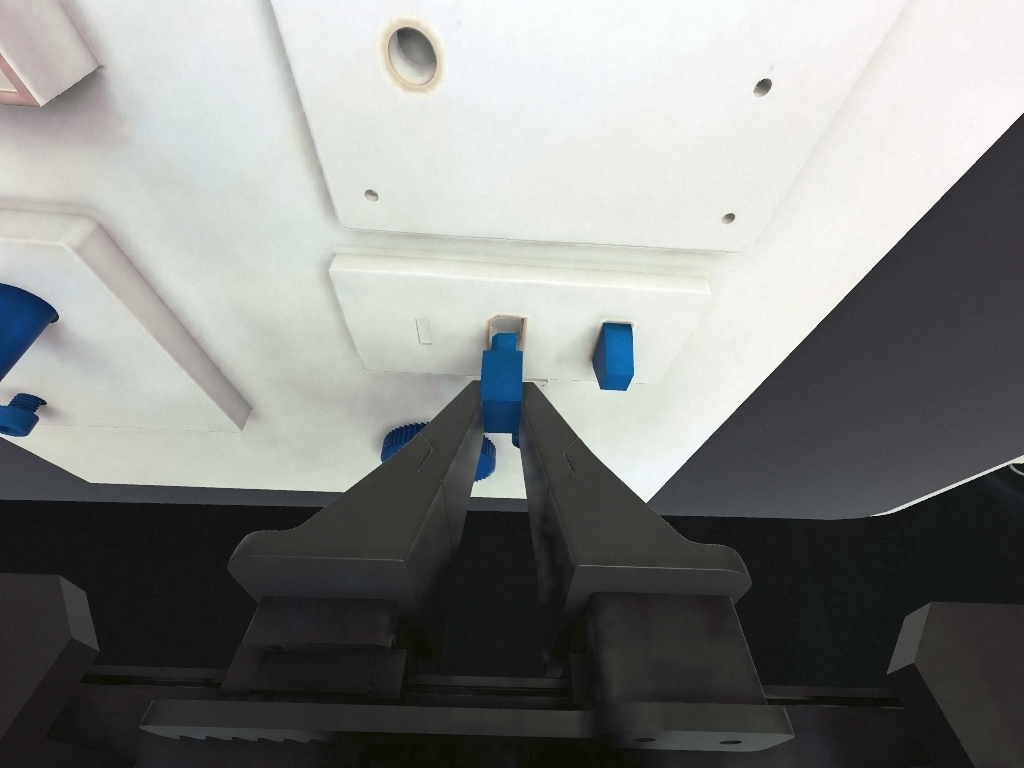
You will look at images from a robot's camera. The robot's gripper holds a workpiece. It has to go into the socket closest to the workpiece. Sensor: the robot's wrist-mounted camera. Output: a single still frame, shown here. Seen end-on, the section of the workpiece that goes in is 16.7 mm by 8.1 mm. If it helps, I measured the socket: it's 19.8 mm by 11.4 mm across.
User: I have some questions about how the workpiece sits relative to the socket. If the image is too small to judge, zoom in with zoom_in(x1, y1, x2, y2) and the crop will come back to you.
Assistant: zoom_in(430, 280, 590, 440)
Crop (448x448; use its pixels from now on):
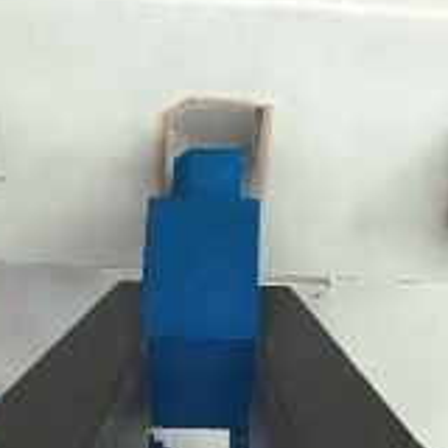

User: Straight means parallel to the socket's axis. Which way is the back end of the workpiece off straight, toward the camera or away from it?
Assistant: Away from the camera, by 2.4°.

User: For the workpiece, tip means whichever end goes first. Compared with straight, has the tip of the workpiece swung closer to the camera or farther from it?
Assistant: closer
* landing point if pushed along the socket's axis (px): (210, 144)

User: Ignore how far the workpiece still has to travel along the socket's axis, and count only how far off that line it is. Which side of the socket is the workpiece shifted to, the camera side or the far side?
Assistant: The camera side, 3 mm.

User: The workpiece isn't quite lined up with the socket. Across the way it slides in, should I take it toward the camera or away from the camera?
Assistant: away
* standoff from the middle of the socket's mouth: 7 mm

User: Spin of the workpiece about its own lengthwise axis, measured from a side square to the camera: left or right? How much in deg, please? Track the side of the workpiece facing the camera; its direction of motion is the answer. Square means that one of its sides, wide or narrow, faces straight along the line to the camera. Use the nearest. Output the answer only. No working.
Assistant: left, 2.1 degrees

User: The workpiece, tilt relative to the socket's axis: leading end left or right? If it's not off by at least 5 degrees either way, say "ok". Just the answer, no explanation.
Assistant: ok
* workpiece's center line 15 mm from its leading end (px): (204, 299)
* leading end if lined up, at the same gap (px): (210, 207)
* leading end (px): (209, 192)
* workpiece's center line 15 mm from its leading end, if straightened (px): (206, 296)
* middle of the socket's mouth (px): (211, 160)
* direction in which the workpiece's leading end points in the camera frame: [0.03, -0.85, 0.53]
